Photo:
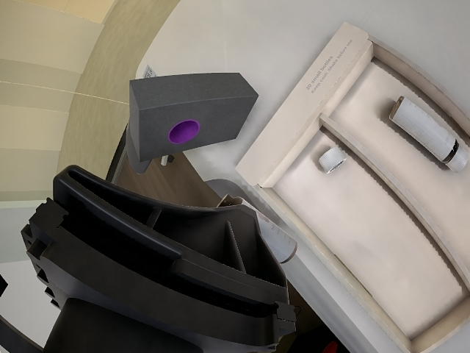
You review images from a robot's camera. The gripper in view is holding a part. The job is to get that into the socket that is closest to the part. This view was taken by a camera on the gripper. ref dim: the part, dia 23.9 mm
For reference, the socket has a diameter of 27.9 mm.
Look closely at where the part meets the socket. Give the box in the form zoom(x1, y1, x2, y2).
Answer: zoom(80, 63, 370, 353)
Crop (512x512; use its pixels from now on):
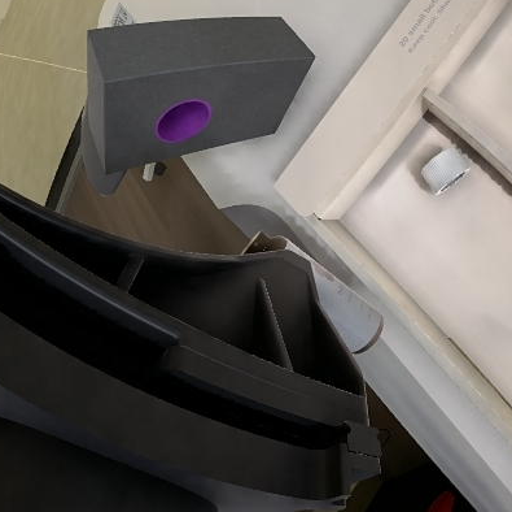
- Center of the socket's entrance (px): (183, 121)
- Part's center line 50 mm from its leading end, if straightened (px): (309, 349)
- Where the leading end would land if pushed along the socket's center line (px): (184, 121)
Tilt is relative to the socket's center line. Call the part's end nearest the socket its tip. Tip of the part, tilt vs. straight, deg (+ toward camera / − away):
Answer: 22°
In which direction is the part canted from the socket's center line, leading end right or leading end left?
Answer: Left
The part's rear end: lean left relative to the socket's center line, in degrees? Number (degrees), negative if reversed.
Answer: -23
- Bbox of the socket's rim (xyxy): [157, 101, 209, 140]
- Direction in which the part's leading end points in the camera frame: [-0.77, -0.63, -0.10]
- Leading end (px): (249, 245)
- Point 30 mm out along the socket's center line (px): (208, 168)
